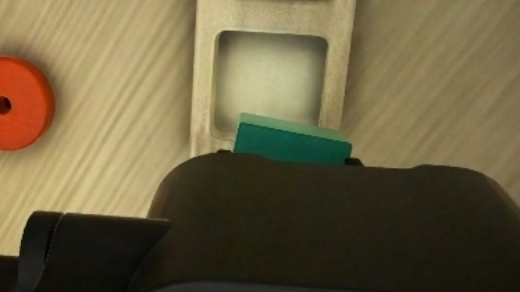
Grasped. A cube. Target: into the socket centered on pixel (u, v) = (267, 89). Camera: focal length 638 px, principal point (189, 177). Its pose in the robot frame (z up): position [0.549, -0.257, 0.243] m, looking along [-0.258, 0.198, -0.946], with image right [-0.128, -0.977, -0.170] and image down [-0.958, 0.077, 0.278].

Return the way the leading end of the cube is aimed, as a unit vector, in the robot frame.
[-0.04, 0.09, -0.99]
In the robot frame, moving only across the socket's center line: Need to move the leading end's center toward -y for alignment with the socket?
No
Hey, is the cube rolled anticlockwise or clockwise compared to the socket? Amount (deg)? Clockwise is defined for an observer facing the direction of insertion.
6.8 degrees clockwise
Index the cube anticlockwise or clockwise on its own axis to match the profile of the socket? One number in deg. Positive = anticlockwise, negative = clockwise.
6.8
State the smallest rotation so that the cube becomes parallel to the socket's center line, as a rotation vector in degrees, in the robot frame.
[-5, -2, 0]
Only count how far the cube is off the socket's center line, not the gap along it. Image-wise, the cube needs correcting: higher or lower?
Higher
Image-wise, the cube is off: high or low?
Low
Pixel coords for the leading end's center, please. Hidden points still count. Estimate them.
(280, 167)
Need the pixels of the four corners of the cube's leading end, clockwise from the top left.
(240, 111), (341, 130), (319, 222), (221, 203)
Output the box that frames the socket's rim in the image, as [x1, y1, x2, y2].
[208, 29, 330, 147]
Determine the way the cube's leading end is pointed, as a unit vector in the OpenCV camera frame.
[0.08, -0.23, 0.97]
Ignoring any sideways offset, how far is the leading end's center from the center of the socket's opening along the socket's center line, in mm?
Unclear when looking along the axis: probably 9 to 33 mm. A side view would settle it.
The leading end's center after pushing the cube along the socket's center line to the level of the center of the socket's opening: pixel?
(282, 152)
